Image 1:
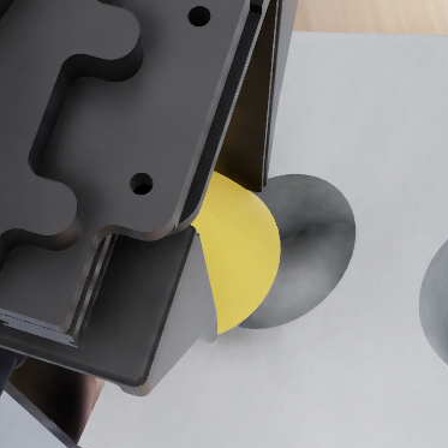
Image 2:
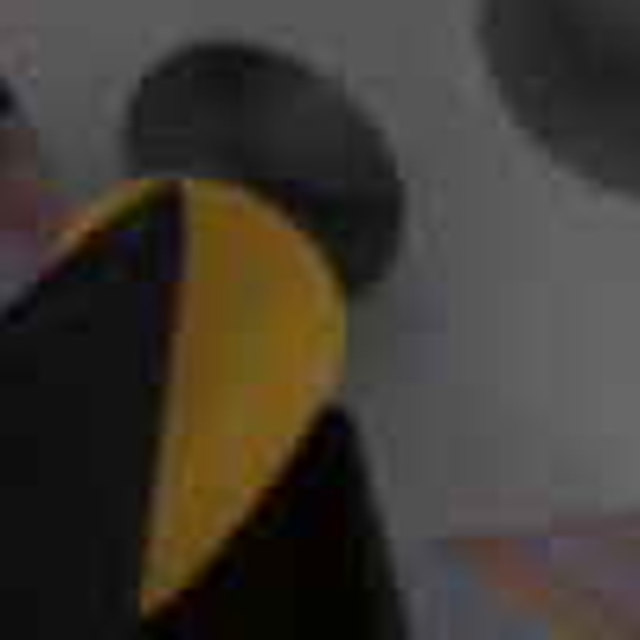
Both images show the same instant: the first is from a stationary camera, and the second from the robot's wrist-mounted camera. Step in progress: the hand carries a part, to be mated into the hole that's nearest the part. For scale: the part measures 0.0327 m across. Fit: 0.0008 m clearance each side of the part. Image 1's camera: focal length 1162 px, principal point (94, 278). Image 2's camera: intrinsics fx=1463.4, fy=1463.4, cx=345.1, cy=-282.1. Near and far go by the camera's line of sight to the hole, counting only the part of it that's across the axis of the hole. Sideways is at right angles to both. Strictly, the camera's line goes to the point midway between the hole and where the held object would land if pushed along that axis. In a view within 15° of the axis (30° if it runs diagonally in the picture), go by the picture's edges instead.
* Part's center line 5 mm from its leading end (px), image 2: (186, 331)
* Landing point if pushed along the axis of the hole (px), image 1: (219, 277)
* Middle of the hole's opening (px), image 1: (272, 249)
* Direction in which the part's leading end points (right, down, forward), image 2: [0.21, -0.32, 0.93]
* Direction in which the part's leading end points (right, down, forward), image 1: [0.45, 0.33, 0.83]
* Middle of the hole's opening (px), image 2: (258, 179)
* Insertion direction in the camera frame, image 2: [0.38, -0.31, 0.87]
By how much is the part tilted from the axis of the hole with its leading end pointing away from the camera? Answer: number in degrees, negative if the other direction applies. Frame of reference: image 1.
10
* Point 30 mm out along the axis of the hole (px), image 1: (199, 171)
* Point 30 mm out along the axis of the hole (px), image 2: (118, 368)
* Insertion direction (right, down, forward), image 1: [0.54, 0.44, 0.71]
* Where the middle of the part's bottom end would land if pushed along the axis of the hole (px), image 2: (230, 257)
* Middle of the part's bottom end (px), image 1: (201, 260)
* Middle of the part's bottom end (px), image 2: (200, 299)
